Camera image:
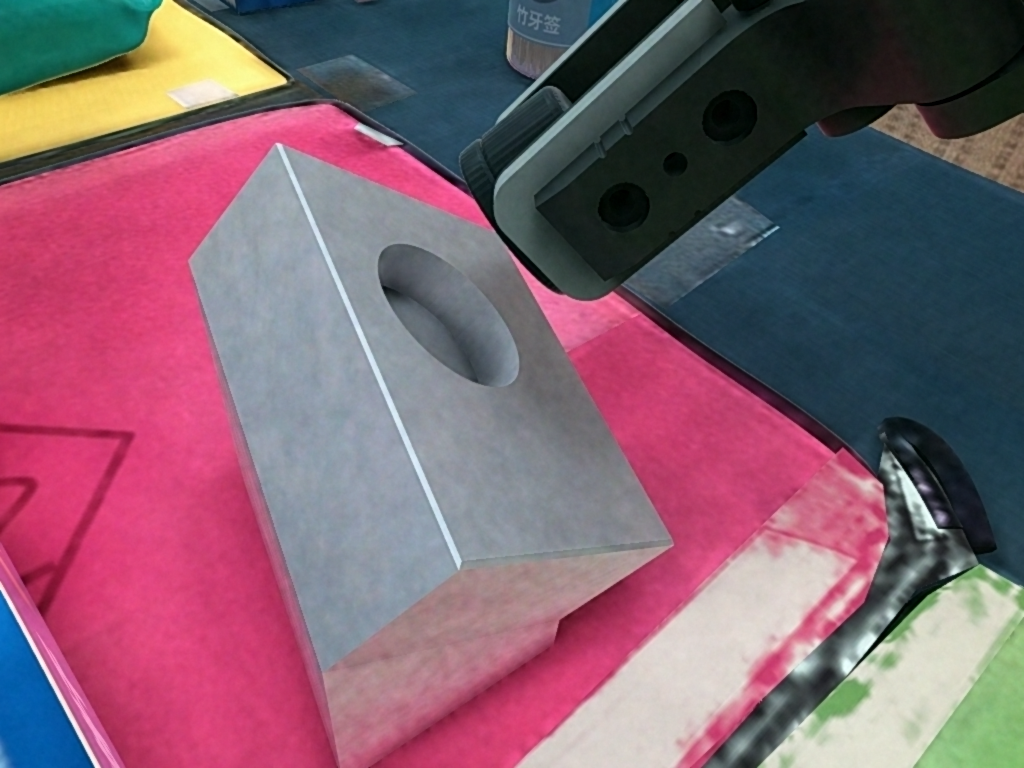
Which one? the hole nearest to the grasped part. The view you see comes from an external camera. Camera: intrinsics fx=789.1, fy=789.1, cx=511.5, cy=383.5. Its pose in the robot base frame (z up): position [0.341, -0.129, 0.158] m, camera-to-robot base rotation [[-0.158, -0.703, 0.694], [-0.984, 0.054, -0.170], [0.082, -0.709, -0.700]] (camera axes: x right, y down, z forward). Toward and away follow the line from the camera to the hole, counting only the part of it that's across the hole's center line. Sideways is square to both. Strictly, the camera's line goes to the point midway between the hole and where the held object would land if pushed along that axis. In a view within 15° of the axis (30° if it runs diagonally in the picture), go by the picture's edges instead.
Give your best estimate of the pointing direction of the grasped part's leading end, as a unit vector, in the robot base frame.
[-0.04, 0.75, -0.66]
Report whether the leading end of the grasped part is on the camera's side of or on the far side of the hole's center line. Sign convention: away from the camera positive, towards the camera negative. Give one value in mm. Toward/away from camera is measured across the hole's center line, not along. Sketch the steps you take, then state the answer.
Leading end at (513, 225), hole at (452, 313)
Gap along the axis ≈ 20.2 mm
Pushed straight in, it lands at (435, 304)
Its miss has a component of 6.1 px towards the camera
Scale that way ≈ 2.52 px/mm
Offset = 6.1 / 2.52 = 2.4 mm
Answer: -2.4
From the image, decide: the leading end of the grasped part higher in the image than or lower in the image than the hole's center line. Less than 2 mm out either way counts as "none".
higher
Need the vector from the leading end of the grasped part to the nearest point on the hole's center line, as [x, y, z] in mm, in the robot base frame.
[0.4, -3.1, -2.4]
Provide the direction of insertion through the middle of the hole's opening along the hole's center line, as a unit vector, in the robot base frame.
[0.00, 0.62, -0.79]
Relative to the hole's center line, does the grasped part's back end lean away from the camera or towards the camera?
away
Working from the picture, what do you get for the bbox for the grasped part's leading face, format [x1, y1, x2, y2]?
[456, 153, 565, 297]
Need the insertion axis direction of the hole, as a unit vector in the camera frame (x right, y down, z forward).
[-0.67, 0.59, 0.44]
